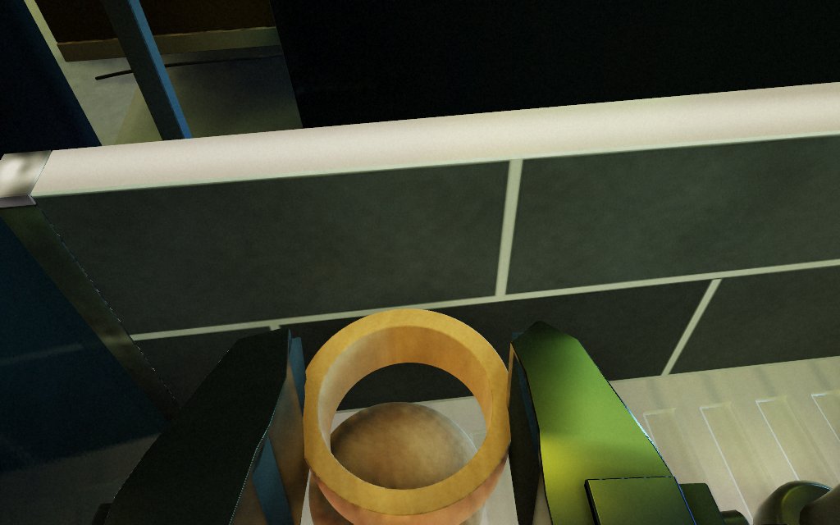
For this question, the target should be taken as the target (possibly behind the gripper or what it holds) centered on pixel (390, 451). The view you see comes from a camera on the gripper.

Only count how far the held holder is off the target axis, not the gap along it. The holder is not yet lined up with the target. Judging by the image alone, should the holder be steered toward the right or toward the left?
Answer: Toward the left

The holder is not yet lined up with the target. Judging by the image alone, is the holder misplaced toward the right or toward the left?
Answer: Toward the right

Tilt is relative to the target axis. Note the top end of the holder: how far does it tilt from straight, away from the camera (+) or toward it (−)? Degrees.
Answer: -3°
